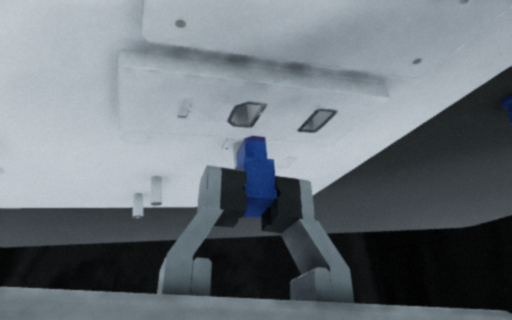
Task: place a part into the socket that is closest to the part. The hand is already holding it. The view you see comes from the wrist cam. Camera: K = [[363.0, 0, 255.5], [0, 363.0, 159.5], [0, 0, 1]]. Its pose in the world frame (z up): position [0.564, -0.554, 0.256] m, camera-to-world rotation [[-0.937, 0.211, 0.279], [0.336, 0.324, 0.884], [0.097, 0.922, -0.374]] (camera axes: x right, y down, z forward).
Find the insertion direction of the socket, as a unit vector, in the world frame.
[0.00, 0.00, -1.00]
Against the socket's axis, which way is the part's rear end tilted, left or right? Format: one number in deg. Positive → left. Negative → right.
1
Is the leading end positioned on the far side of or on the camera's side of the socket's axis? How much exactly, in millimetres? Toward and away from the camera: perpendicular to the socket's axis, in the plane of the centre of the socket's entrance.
camera's side, 7.2 mm
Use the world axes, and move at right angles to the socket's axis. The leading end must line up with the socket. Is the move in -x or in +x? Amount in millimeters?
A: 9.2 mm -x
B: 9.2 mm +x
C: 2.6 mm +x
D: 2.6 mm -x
C
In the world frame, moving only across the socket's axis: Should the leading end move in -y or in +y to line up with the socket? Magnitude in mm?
+y, 6.7 mm
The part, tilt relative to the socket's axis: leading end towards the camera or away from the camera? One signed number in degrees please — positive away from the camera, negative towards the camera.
6
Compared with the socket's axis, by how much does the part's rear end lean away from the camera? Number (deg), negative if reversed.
-6
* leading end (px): (249,146)
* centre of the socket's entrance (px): (245,115)
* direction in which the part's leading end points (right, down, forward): [-0.08, -0.88, 0.46]
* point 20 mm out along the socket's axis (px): (249,155)
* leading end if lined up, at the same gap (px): (249,153)
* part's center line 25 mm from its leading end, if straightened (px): (255,204)
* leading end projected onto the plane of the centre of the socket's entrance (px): (245,107)
